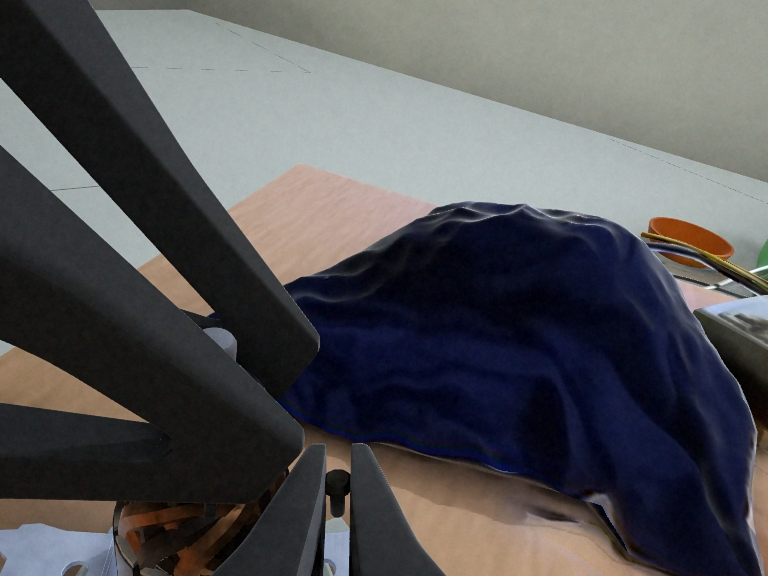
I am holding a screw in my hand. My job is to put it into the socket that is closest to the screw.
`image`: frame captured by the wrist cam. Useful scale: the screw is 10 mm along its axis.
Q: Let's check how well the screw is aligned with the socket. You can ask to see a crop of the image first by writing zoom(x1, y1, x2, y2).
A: zoom(260, 436, 400, 576)
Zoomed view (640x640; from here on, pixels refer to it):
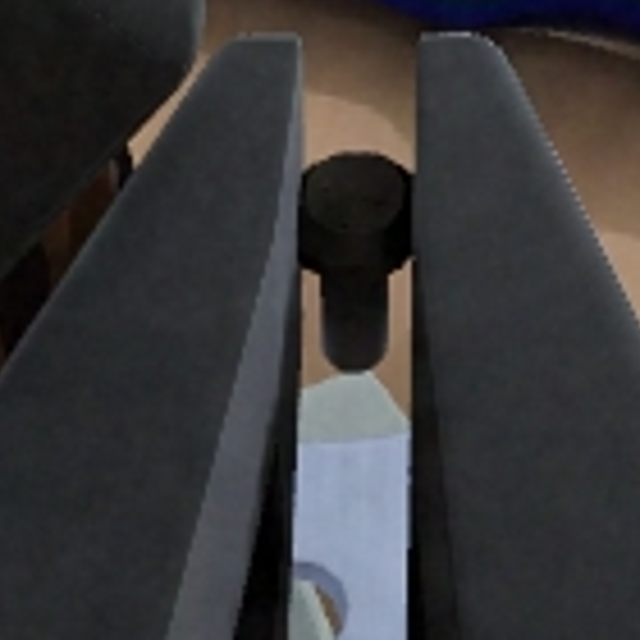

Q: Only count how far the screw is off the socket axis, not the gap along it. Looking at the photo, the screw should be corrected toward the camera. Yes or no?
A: Yes

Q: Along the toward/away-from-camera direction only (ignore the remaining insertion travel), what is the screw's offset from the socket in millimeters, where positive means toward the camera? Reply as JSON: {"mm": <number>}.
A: {"mm": -2.4}

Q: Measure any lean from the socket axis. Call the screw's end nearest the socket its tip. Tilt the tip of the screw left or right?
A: Left

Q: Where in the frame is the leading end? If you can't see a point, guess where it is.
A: (355, 351)

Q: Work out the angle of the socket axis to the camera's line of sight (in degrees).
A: 31

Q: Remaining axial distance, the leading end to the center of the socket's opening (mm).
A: 14.5 mm

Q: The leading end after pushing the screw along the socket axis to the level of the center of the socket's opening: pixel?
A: (307, 555)

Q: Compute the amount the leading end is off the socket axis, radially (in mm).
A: 2.4
